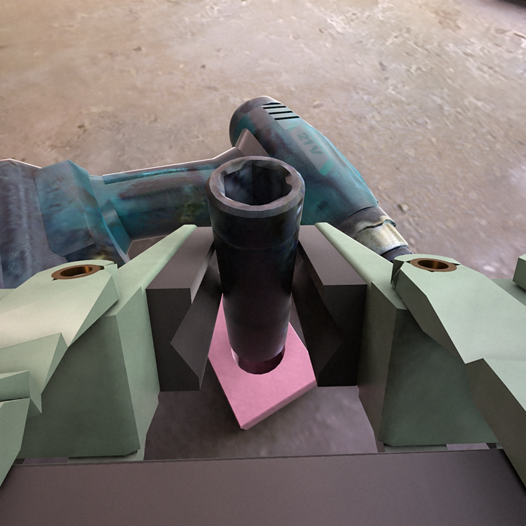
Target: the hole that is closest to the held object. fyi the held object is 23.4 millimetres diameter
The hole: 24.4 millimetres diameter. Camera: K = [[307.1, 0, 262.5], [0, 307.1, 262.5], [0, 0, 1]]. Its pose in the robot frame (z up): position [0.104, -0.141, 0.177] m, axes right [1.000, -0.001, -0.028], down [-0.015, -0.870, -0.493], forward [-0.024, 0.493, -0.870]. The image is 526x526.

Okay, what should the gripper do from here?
Tilt the held object's tail end 10.2° toward the bottom of the picture, pivoting on its lower end. Then slide it straight in.
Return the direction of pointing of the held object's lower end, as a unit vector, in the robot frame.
[-0.03, -0.18, -0.98]
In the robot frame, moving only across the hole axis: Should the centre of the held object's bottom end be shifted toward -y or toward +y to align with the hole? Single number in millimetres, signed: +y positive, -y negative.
-0.1
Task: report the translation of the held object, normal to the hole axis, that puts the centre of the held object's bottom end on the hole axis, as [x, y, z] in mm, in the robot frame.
[-0.4, -0.1, 0.0]
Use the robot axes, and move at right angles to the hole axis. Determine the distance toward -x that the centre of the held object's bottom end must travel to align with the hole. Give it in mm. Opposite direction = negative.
0.4
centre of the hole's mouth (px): (258,346)
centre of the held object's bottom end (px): (257,335)
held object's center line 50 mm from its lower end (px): (256,254)
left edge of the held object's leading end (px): (228,335)
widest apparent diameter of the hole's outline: 55 px
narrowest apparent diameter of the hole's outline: 54 px
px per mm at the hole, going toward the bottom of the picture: 2.2
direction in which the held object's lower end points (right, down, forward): [-0.01, 0.64, 0.77]
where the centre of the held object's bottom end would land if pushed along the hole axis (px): (259,346)
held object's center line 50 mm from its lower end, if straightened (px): (249,281)
